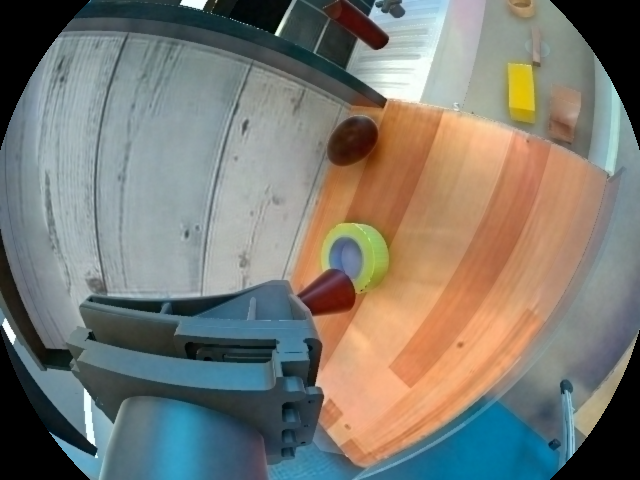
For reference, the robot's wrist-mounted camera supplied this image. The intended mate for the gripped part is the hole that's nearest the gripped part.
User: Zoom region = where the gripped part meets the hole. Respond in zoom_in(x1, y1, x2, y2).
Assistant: zoom_in(260, 200, 430, 370)
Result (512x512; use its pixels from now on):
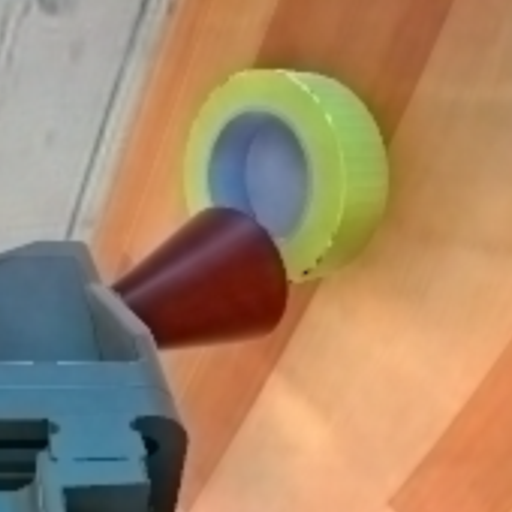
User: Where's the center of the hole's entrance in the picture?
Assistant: [254, 178]
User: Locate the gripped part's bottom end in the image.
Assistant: [232, 274]
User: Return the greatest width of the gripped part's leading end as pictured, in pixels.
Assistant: 142 px
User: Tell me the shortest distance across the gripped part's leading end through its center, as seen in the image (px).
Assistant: 102 px
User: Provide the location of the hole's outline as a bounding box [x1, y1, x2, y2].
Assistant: [208, 110, 308, 247]
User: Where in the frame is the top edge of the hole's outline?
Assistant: [245, 111]
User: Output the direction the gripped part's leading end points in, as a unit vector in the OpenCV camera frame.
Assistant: [0.69, -0.12, 0.71]
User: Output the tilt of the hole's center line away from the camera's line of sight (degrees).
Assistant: 43°
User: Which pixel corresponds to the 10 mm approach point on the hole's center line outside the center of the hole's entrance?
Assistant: [230, 180]
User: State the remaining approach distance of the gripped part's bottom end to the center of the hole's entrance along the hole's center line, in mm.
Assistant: 16.6 mm
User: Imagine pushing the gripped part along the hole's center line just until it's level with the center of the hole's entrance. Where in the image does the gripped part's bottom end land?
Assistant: [272, 266]
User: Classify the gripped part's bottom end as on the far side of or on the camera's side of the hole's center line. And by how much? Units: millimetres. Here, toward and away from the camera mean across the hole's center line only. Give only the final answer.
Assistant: camera's side, 2.7 mm
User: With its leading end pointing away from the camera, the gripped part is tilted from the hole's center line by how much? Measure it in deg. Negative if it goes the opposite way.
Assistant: 3
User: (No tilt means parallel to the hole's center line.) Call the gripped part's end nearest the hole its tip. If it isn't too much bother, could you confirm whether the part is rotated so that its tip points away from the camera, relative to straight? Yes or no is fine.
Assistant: Yes
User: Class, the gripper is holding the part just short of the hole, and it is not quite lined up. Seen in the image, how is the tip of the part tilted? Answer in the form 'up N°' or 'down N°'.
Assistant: up 9°
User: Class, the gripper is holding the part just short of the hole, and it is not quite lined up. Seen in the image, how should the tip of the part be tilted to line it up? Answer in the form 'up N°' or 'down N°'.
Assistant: down 9°
